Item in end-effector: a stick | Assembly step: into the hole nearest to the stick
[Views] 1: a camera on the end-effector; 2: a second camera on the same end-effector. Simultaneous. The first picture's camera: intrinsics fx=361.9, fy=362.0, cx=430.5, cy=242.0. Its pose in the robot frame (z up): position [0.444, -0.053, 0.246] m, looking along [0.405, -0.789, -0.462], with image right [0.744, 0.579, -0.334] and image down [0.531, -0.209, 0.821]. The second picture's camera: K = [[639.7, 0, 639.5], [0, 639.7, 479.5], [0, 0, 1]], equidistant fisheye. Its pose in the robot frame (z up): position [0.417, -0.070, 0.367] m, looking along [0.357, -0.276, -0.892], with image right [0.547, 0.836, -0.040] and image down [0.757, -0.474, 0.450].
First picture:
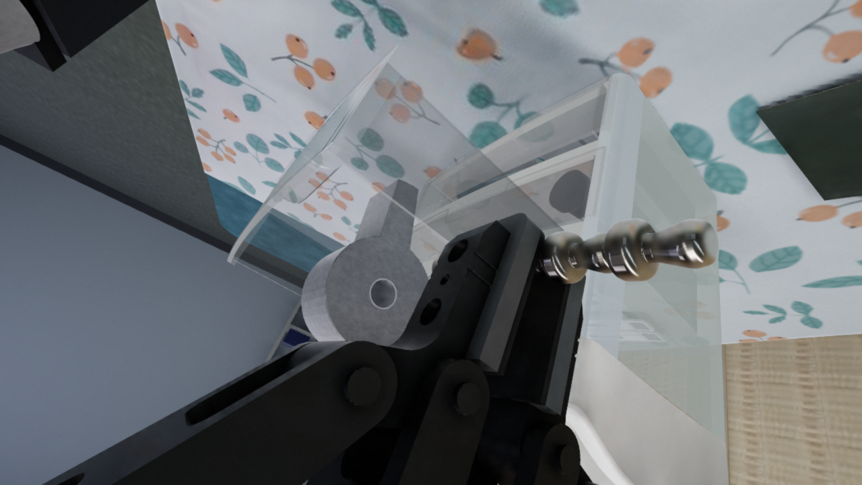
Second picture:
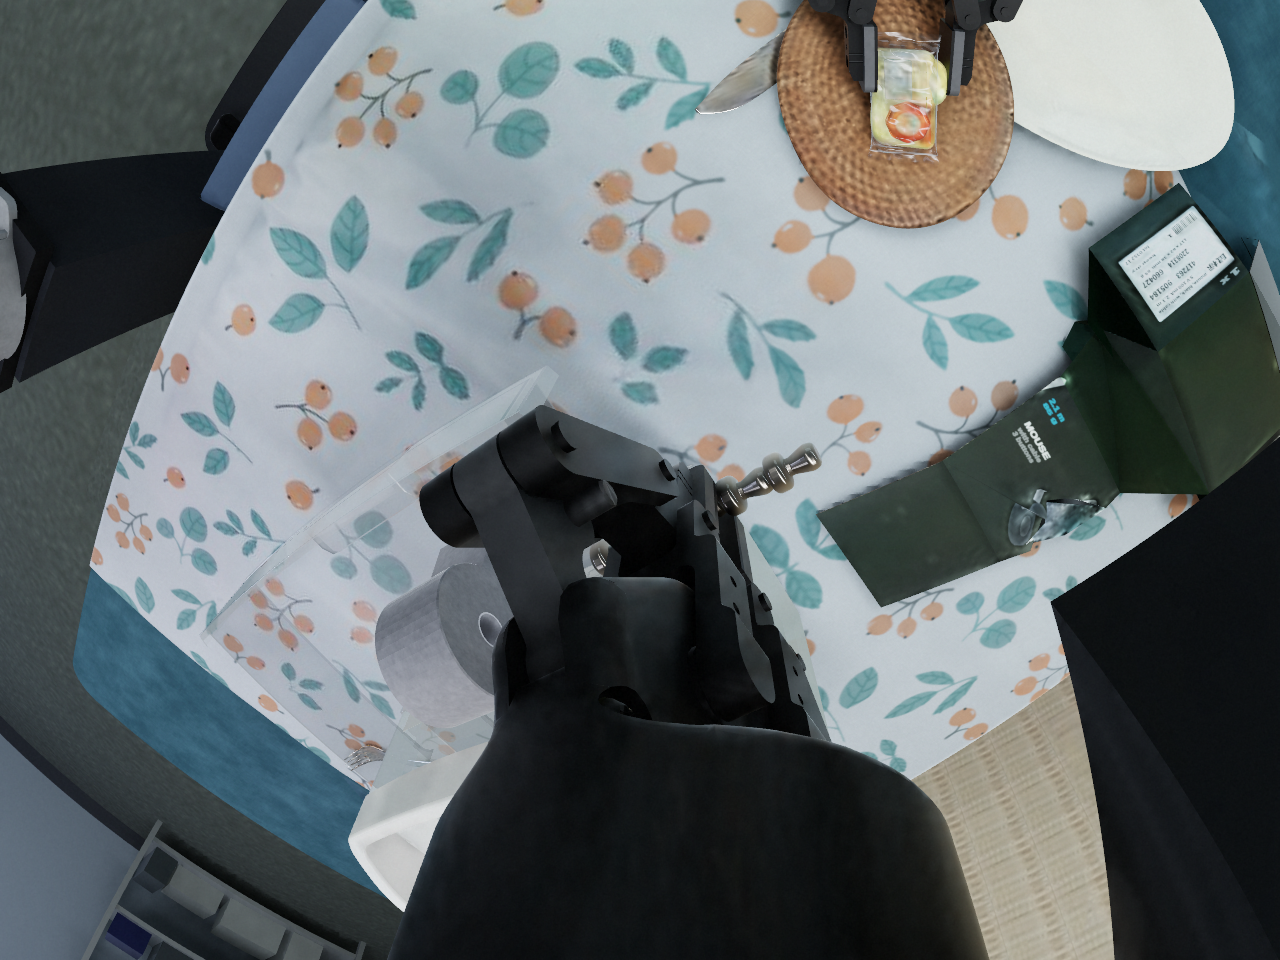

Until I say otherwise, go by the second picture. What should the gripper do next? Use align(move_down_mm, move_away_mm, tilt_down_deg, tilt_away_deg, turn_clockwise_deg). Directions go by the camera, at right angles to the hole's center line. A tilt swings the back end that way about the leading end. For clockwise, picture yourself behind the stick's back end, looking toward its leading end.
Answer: align(4.3, 0.3, -2, 7, 0)
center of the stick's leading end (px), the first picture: (444, 270)
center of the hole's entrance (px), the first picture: (383, 293)
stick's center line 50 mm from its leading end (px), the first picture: (564, 257)
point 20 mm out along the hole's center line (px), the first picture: (406, 288)
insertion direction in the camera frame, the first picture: [-0.58, 0.21, 0.79]
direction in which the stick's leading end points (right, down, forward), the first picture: [-0.52, 0.12, 0.85]
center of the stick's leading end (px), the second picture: (598, 561)
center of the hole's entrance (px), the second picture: (491, 630)
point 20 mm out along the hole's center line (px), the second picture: (534, 608)
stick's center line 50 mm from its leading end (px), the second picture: (731, 495)
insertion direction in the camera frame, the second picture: [-0.84, 0.47, 0.28]
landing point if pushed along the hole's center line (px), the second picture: (485, 619)
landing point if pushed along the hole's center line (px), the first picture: (377, 286)

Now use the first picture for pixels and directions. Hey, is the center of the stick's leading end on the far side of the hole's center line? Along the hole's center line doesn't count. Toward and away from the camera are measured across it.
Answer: no

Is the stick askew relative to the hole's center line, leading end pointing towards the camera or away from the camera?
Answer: away
